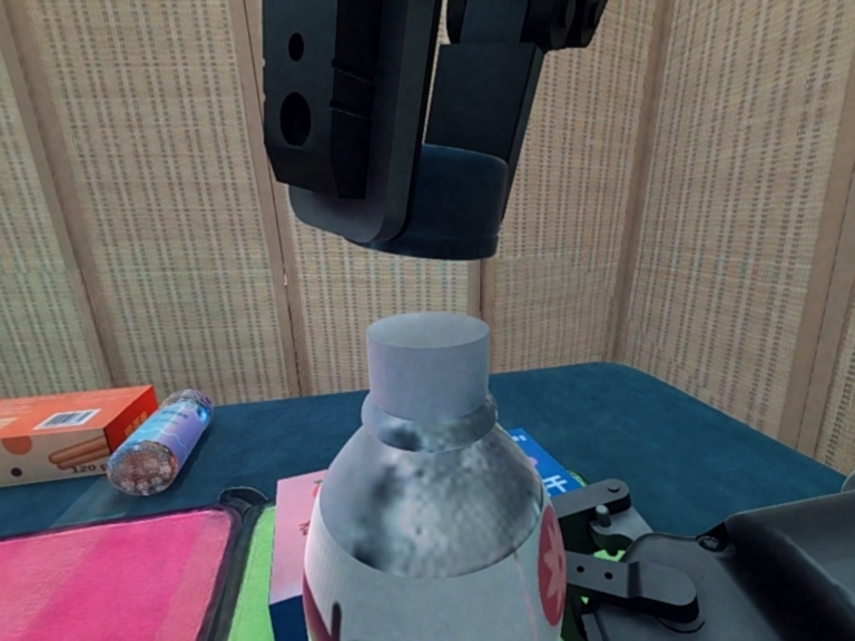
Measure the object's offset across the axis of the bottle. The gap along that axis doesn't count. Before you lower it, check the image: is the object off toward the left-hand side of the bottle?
Yes

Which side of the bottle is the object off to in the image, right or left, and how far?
Left, 1.4 mm

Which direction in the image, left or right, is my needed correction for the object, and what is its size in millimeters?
Right, 1.4 mm

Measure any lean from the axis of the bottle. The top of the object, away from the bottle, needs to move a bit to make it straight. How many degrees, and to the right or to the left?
7.1° to the left

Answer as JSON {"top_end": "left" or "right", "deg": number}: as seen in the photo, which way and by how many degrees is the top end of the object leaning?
{"top_end": "right", "deg": 7.1}

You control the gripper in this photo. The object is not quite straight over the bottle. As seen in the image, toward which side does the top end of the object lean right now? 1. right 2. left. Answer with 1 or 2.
1

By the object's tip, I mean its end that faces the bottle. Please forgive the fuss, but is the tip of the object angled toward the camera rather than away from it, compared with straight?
No

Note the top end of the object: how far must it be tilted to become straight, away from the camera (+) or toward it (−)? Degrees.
4.8°
